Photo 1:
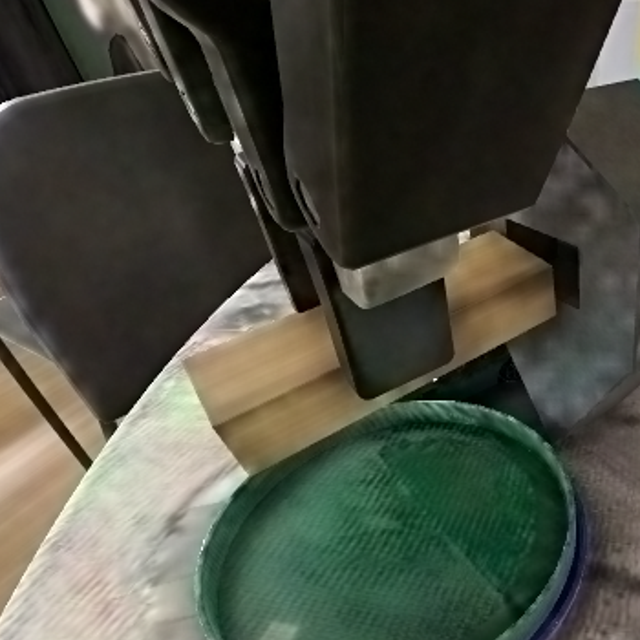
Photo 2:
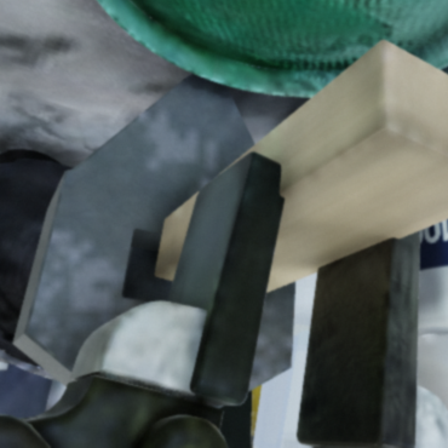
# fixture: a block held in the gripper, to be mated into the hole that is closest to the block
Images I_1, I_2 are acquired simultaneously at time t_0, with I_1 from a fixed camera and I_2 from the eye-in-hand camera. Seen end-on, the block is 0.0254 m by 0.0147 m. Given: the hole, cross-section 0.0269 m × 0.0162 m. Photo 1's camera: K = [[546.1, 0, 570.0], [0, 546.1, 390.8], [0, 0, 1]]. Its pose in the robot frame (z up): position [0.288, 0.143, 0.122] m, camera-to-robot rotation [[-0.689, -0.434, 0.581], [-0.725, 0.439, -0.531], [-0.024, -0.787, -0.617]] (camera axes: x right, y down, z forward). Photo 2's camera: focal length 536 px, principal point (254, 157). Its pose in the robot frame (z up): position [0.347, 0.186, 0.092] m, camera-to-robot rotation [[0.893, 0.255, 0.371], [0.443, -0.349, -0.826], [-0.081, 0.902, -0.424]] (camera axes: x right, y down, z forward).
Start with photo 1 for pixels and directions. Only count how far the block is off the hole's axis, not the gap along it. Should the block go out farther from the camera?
No
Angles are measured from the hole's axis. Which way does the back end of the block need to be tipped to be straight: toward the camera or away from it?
The back end needs to be tipped toward the camera.
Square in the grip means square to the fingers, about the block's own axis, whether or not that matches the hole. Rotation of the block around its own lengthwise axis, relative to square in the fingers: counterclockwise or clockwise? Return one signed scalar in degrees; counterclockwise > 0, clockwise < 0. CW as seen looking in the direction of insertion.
5
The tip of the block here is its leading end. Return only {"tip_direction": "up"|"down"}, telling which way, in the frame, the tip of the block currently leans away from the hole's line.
{"tip_direction": "up"}
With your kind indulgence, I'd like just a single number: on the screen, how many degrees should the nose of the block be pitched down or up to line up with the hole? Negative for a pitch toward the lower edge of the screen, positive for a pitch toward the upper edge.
-2°
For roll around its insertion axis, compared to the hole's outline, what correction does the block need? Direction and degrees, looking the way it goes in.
Counterclockwise 3°
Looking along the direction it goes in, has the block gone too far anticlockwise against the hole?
No
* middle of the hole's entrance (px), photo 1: (541, 263)
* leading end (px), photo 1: (524, 271)
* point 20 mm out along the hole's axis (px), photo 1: (476, 290)
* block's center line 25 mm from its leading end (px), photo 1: (440, 311)
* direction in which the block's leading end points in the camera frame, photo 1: [0.77, -0.47, 0.43]
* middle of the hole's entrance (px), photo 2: (182, 271)
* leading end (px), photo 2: (206, 260)
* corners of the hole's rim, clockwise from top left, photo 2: (134, 227), (236, 249), (230, 314), (121, 297)
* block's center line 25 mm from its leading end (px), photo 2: (259, 229)
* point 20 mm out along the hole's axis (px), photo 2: (214, 255)
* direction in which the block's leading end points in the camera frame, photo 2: [-0.51, 0.41, 0.76]
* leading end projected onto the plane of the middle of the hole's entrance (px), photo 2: (204, 261)
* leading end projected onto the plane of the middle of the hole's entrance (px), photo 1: (529, 269)
